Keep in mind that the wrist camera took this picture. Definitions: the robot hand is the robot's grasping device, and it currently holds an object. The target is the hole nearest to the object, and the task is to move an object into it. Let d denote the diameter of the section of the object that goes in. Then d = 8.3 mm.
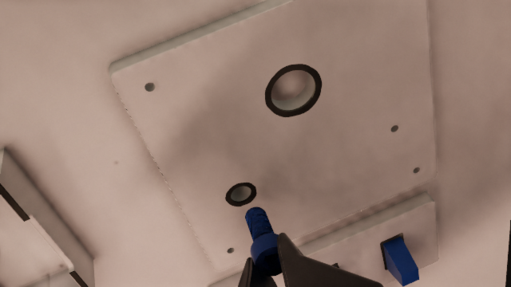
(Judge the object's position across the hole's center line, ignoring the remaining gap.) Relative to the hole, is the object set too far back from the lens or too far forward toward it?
Too far back from the lens, 1.8 mm.

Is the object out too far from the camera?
Yes

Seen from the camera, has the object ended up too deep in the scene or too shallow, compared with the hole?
Too deep

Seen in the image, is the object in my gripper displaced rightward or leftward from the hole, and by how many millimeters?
Rightward, 2.0 mm

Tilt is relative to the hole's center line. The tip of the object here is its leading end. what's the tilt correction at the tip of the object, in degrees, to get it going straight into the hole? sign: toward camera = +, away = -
+10°
